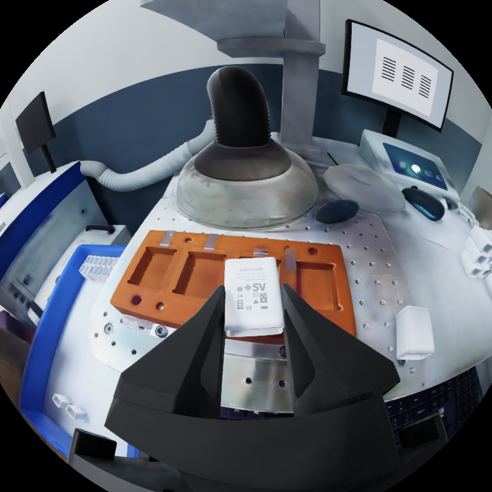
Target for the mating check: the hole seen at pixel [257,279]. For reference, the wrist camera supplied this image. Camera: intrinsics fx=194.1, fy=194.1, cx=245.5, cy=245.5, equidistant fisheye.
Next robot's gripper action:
Swing the held object's rear end 6.9 degrees further from the camera, pivoting on its bottom. Roll it 10.3 degrees clockwise, as seen from its rear end. Shift the held object 3.3 mm to the right and 29.2 mm further from the camera. Then slide it straight in.
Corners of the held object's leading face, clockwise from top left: (228, 274), (272, 272), (279, 334), (228, 337)
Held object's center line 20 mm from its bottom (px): (252, 292)
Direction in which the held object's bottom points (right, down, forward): [0.02, 0.59, 0.81]
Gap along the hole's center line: 15.0 mm
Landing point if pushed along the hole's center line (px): (252, 311)
